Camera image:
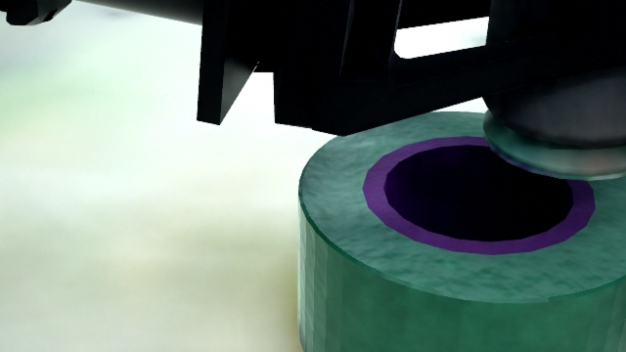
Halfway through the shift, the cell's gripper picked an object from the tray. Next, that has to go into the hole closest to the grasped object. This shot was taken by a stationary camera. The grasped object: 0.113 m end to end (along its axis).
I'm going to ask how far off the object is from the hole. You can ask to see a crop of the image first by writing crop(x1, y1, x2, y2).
crop(276, 0, 626, 350)
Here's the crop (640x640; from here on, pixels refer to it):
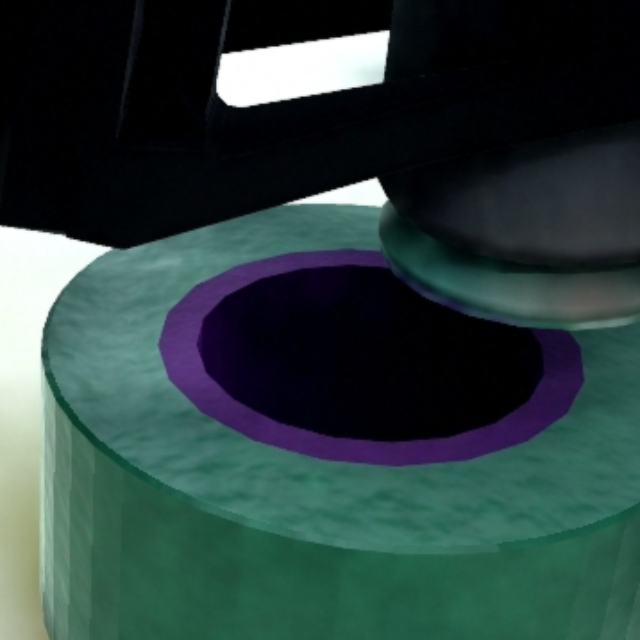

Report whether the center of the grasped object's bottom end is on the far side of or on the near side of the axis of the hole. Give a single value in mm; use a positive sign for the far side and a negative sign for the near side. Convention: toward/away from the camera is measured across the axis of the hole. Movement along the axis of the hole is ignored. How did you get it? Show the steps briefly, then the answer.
Bottom at (538, 250), hole at (369, 345)
Gap along the axis ≈ 14.5 mm
Pushed straight in, it lands at (524, 331)
Its miss has a component of 36.1 px to the far side
Scale that way ≈ 3.15 px/mm
Offset = 36.1 / 3.15 = 11.5 mm
So: +11.5
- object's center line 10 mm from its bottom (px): (547, 192)
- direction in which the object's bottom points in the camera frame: [0.01, 0.86, 0.51]
